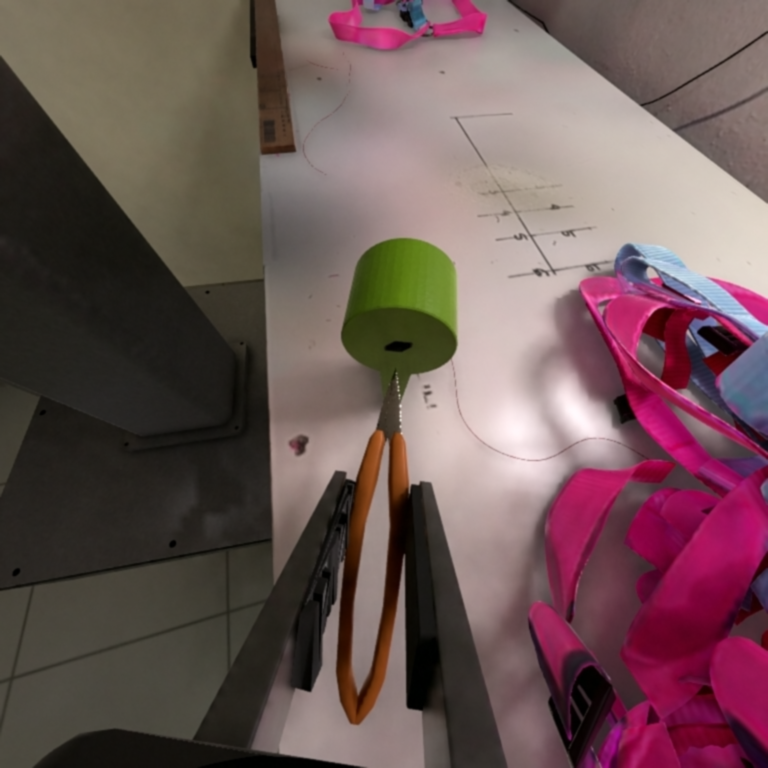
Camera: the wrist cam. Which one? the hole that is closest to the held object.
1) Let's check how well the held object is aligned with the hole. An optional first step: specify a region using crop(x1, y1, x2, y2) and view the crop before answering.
crop(360, 320, 470, 430)
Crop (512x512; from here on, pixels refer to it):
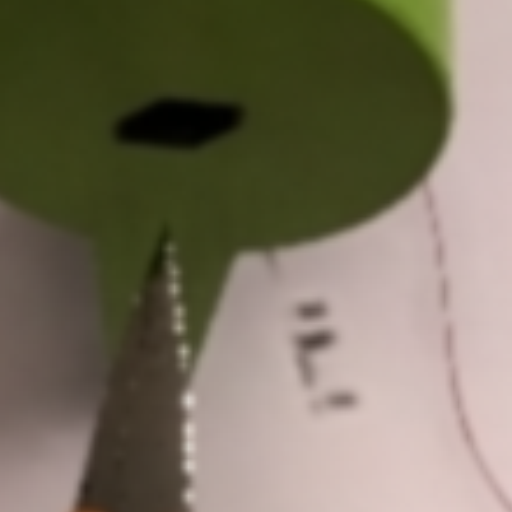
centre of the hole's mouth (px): [177, 124]
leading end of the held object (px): [166, 223]
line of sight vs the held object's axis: 66°
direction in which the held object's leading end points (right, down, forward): [0.12, -0.93, 0.35]
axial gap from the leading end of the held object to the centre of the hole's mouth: 0.0048 m
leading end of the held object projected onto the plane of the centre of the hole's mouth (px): [171, 176]
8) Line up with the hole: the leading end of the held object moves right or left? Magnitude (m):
0.0001 m right
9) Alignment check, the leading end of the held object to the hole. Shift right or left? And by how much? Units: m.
0.0001 m right
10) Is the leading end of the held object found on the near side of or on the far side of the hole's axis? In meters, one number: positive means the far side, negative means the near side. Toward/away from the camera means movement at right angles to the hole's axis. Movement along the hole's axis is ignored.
+0.0081
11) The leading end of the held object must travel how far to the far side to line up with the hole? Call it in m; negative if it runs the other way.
-0.0081
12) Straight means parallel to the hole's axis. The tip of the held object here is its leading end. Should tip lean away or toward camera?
away
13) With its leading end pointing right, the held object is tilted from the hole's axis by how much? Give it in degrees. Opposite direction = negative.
0
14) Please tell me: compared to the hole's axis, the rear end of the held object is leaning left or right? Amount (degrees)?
0°
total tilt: 6°
